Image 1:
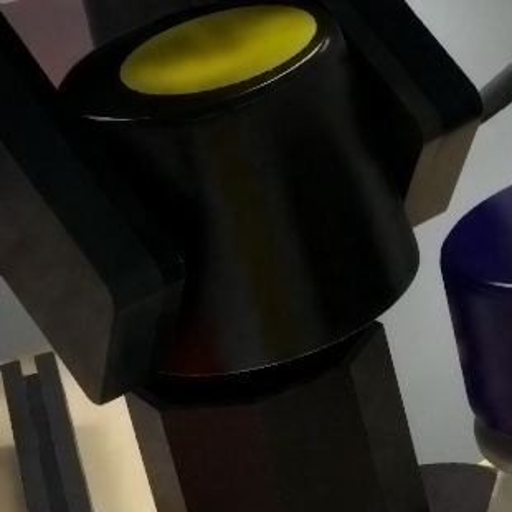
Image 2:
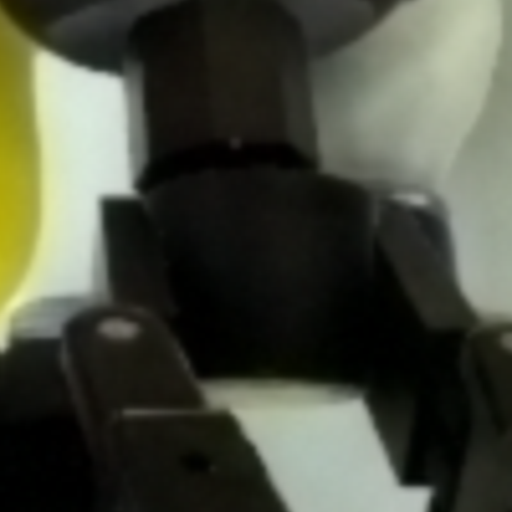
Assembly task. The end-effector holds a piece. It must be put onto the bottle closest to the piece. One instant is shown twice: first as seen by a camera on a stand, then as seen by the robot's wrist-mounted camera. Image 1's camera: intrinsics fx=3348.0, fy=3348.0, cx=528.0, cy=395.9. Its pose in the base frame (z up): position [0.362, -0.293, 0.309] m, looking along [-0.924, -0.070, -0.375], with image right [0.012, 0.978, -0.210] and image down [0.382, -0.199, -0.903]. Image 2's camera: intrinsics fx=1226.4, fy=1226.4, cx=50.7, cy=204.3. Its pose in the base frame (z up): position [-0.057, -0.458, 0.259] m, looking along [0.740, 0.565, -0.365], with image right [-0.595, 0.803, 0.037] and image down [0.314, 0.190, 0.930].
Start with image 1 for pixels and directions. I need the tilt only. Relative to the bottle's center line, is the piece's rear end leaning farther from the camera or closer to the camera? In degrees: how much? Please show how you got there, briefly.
Leading end at (264, 294)
20 mm back along its center line: (211, 114)
If it were straight, that would be at (215, 106)
The difference has a component of 6.0 px closer to the camera
At about 2.87 px/mm, that's 6.0 / 2.87 = 2.1 mm
Its rear end leans asin(2.1 / 20) = 6° that way, so its leading end points farther from the camera
Answer: 6° closer

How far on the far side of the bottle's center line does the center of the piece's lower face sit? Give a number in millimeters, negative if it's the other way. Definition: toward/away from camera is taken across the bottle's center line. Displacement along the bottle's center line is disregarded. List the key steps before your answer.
Image 1: leading end at (264, 294), bottle at (252, 354)
Image 2: leading end at (256, 204), bottle at (225, 177)
Let g be the gap along the axis, d the offset away from image 1's camera, and s the offset to the right in image 1
s ≈ 2.7 mm
In image 1 it looks 5.5 mm out along the axis: 0.94 g + 0.35 d = 5.5
In image 2 it looks 4.1 mm out along the axis: 0.93 g - 0.3 d + 0.23 s = 4.1
Solving: g = 4.7 mm, d = 3.0 mm
Answer: +3.0

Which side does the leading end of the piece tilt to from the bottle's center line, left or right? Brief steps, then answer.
Leading end at (264, 294)
20 mm back along its center line: (211, 114)
If it were straight, that would be at (215, 106)
The difference has a component of 5.7 px left
At about 10.36 px/mm, that's 5.7 / 10.36 = 0.6 mm
Its rear end leans asin(0.6 / 20) = 2° that way, so its leading end points right
Answer: Right

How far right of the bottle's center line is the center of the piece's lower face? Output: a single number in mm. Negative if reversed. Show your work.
Leading end at (264, 294), bottle at (252, 354)
Gap along the axis ≈ 4.7 mm
Pushed straight on, it lands at (275, 337)
Its miss has a component of 26.9 px right
Scale that way ≈ 10.09 px/mm
Offset = 26.9 / 10.09 = 2.7 mm
Answer: +2.7
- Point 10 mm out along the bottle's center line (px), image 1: (227, 261)
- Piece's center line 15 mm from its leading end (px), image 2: (258, 311)
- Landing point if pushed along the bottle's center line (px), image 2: (253, 172)

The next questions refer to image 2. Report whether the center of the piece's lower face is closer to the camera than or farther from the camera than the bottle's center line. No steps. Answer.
Closer

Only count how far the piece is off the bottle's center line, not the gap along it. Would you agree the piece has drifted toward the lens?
Yes
